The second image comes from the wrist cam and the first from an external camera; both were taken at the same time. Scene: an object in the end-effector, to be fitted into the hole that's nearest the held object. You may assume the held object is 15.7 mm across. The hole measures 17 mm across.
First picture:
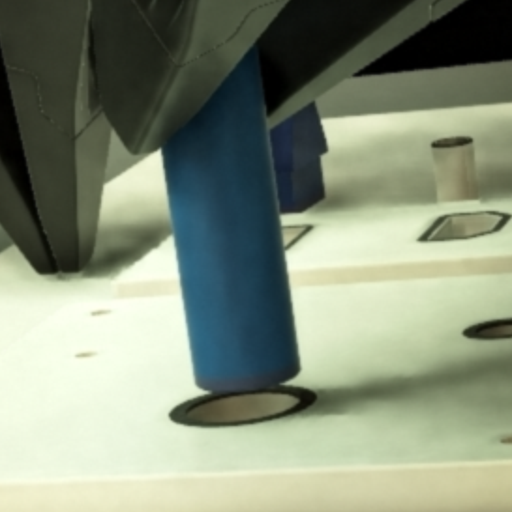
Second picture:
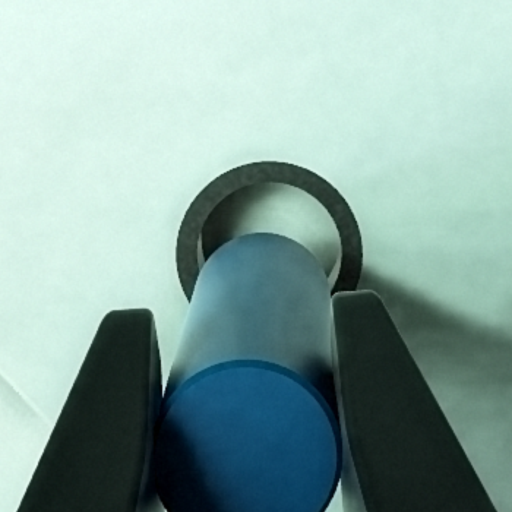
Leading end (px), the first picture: (248, 379)
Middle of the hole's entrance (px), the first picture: (242, 405)
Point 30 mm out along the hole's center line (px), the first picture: (215, 208)
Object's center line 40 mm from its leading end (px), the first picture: (210, 111)
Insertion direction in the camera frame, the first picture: [0.14, 0.97, 0.20]
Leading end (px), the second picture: (262, 299)
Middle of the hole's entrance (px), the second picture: (269, 254)
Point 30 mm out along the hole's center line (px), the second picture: (262, 327)
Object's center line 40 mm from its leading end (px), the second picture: (250, 419)
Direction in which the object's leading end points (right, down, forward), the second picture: [-0.02, -0.01, 1.00]
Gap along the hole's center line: 4.9 mm
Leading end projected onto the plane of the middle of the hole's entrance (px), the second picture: (263, 288)
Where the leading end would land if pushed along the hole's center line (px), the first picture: (252, 411)

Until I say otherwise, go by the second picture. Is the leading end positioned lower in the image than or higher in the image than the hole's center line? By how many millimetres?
Lower, 4.1 mm

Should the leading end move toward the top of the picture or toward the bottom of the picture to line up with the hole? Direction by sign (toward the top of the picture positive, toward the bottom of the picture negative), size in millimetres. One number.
4.1

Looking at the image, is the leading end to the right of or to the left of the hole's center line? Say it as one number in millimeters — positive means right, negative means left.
-0.7

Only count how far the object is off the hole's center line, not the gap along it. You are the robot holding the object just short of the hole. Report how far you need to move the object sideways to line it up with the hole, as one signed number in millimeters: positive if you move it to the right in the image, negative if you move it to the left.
+0.7 mm
